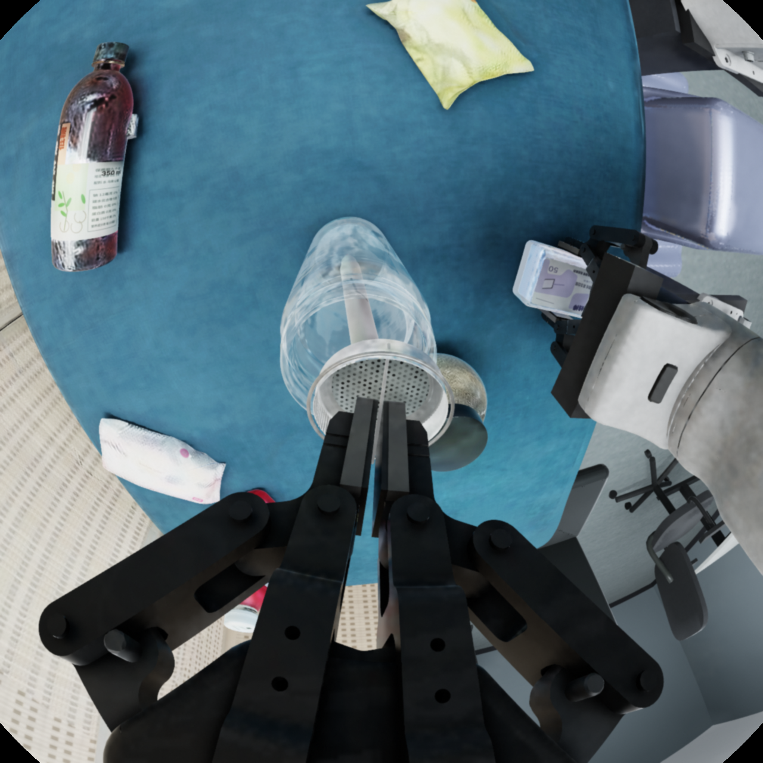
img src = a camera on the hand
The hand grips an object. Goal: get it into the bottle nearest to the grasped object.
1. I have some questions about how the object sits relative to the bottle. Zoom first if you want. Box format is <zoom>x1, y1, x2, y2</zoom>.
<zoom>230, 230, 510, 510</zoom>
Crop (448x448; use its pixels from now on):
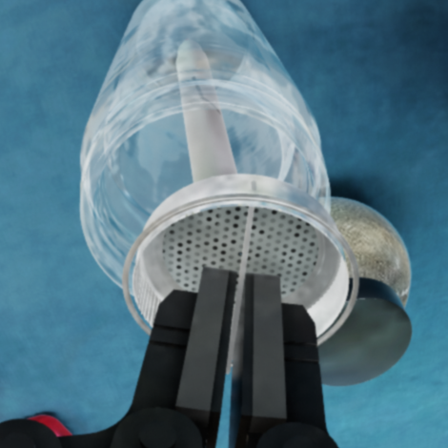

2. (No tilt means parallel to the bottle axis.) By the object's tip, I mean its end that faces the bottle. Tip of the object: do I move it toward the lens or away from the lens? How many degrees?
Away from the lens, 5°

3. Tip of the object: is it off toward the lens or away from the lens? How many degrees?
Toward the lens, 5°

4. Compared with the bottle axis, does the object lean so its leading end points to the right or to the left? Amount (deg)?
right, 6 deg

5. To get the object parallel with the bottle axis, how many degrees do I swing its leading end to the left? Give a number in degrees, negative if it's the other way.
6

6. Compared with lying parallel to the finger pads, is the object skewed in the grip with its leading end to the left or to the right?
left

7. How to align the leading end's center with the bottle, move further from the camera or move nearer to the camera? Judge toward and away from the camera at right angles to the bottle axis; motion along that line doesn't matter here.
nearer

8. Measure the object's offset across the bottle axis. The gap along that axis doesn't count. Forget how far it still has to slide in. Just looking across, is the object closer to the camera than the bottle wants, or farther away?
farther away

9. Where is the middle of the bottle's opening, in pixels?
(206, 218)

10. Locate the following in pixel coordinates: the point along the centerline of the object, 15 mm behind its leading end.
(240, 298)

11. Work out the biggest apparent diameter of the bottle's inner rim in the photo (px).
229 px

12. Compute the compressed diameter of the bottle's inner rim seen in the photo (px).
195 px

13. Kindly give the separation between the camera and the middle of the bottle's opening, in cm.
13.1 cm

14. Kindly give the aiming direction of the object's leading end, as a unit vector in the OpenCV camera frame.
[-0.01, -0.63, 0.77]

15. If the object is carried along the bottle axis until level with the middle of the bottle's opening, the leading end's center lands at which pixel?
(238, 240)

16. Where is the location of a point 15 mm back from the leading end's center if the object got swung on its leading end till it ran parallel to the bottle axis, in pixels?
(247, 293)
